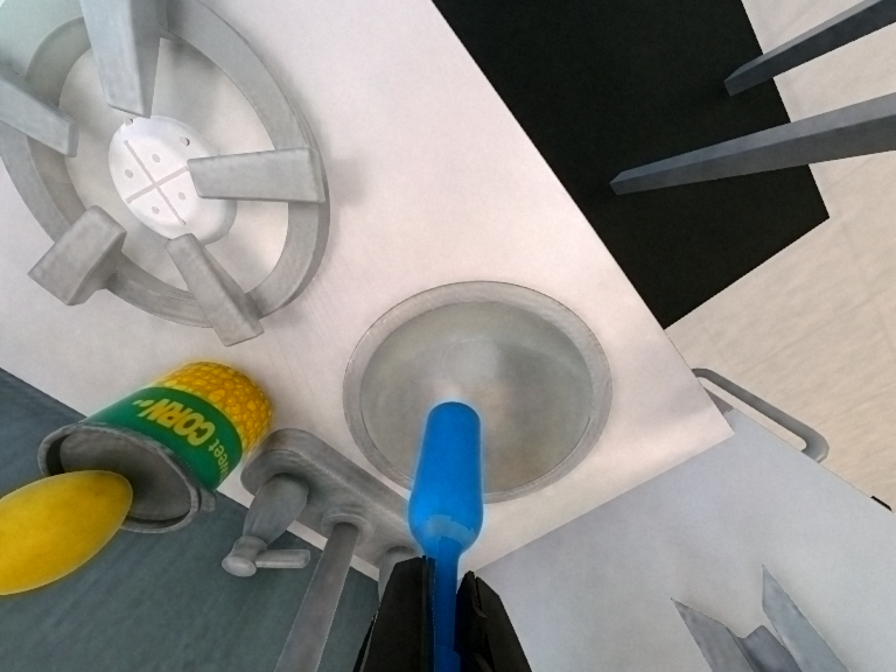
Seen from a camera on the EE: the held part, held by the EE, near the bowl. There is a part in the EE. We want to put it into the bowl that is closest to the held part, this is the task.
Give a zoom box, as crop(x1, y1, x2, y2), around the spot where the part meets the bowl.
crop(210, 202, 680, 672)
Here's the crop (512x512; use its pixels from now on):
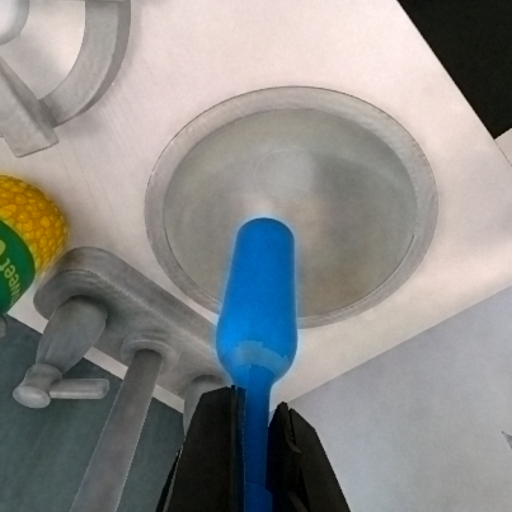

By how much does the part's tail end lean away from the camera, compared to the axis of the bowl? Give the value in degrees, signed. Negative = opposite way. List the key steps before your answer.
Leading end at [265, 238]
50 mm back along its center line: [257, 328]
If it were straight, that would be at [265, 324]
The difference has a component of 5.1 px farther from the camera
At about 1.76 px/mm, that's 5.1 / 1.76 = 2.9 mm
Its tail end leans asin(2.9 / 50) = 3° that way, so its leading end points closer to the camera
Answer: 3

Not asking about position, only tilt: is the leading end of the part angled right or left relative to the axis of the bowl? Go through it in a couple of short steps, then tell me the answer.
Leading end at [265, 238]
50 mm back along its center line: [257, 328]
If it were straight, that would be at [265, 324]
The difference has a component of 8.8 px left
At about 2.54 px/mm, that's 8.8 / 2.54 = 3.5 mm
Its tail end leans asin(3.5 / 50) = 4° that way, so its leading end points right
Answer: Right
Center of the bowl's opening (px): [289, 231]
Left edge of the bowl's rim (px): [165, 236]
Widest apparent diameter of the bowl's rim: 255 px
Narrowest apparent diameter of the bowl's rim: 208 px
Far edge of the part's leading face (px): [267, 258]
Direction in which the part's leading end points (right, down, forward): [0.08, -0.44, 0.89]
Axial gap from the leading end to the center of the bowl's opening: 6.7 mm
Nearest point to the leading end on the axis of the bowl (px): [289, 239]
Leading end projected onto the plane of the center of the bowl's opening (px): [265, 230]
